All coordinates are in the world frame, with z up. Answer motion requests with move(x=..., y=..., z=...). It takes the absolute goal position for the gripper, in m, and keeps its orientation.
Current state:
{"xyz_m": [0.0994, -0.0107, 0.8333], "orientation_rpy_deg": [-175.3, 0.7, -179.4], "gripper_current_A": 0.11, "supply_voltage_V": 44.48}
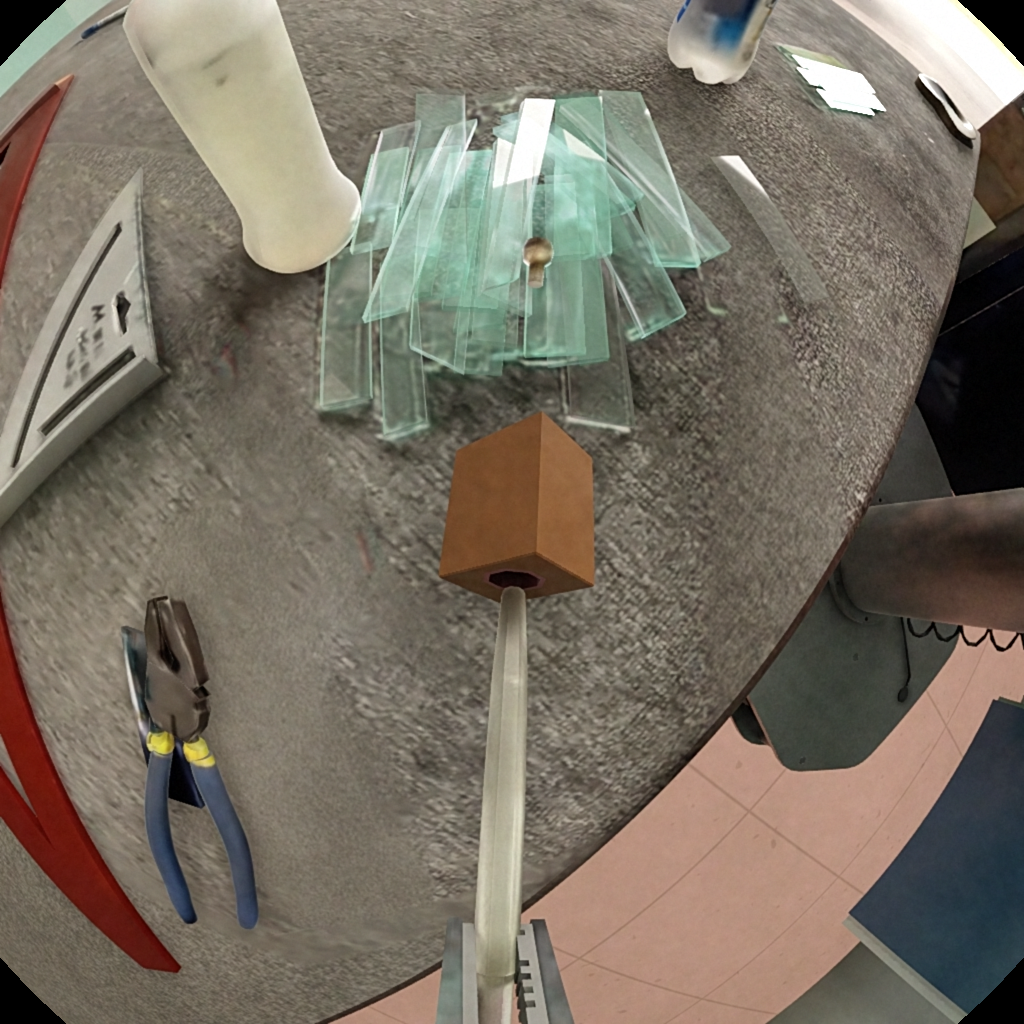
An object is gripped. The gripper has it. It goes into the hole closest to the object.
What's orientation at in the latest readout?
[-175.3, 0.7, -179.4]
